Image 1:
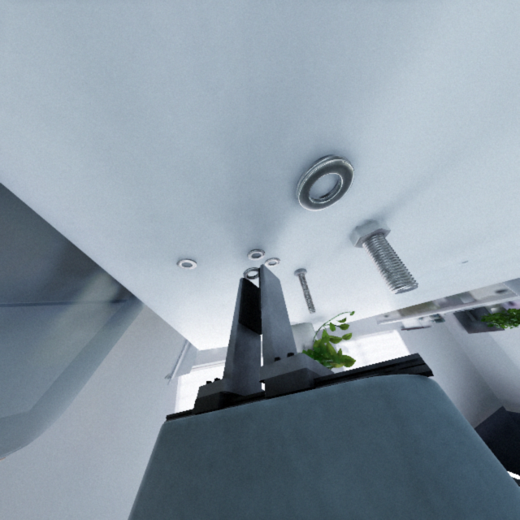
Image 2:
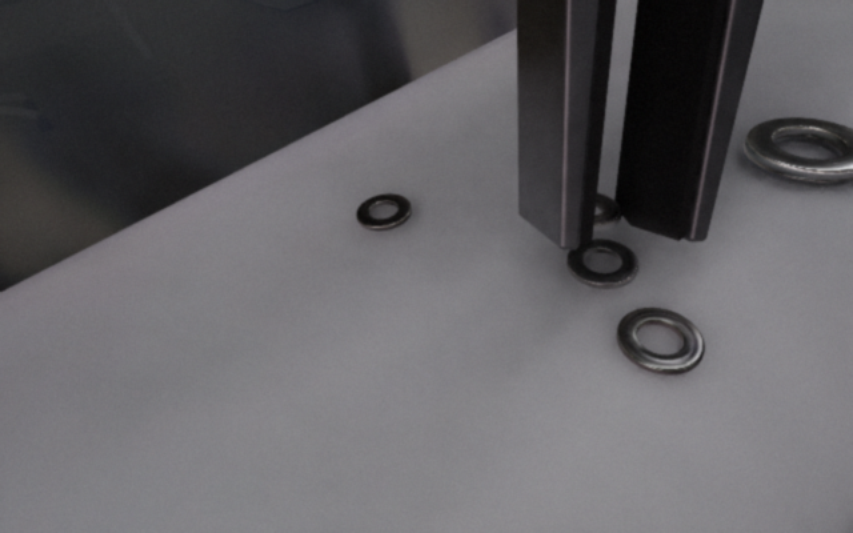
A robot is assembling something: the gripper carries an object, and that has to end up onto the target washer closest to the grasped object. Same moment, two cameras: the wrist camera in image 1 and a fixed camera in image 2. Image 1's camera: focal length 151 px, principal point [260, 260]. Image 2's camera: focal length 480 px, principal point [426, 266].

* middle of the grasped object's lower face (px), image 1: [252, 273]
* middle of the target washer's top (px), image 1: [256, 255]
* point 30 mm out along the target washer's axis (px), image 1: [260, 280]
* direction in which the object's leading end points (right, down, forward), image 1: [-0.18, -0.74, 0.65]
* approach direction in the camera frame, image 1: [-0.14, -0.85, 0.51]
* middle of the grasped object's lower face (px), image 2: [581, 211]
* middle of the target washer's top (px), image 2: [602, 260]
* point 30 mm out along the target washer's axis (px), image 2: [618, 170]
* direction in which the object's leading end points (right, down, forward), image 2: [-0.01, 0.81, 0.58]
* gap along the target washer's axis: 18 mm
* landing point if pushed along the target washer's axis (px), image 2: [575, 263]
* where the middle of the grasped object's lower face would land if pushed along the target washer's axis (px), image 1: [250, 258]

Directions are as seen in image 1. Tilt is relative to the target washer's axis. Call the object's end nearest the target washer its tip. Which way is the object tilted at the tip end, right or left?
Left

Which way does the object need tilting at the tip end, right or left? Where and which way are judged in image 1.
Right

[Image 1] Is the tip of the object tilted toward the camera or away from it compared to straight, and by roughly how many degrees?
Away from the camera, 10°

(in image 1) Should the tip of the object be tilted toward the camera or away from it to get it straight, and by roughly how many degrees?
Toward the camera, 10°

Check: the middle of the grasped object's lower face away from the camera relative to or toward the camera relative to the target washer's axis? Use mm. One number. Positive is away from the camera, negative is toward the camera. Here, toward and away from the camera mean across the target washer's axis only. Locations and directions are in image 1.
4

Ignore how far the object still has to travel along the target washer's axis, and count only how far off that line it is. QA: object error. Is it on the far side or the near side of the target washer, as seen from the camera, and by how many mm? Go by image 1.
Far side, 4 mm
